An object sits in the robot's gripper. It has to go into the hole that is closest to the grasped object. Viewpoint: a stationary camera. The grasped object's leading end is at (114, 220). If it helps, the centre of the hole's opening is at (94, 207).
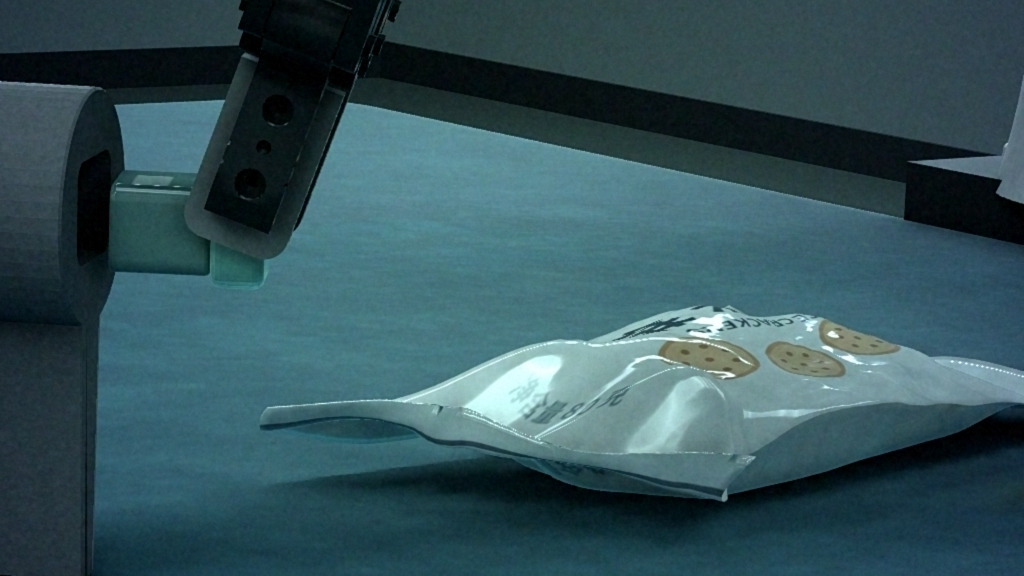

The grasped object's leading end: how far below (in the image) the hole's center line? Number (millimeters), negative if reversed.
+2.4

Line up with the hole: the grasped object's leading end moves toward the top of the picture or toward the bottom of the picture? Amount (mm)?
Up, 2.4 mm

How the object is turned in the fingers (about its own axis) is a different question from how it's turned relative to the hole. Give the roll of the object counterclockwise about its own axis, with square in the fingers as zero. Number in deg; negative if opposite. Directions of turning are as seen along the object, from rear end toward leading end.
+1.7

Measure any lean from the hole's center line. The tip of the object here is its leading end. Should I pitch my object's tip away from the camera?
Yes.

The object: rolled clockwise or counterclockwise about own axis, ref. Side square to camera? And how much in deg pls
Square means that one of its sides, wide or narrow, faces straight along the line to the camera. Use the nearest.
Counterclockwise, 10.7 deg

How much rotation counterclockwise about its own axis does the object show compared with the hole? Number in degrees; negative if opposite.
+0.4

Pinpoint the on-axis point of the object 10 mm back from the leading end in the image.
(163, 222)

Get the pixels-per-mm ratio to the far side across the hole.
1.3

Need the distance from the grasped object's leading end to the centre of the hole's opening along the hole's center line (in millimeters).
4.4 mm

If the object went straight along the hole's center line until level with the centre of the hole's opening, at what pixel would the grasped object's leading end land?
(94, 218)
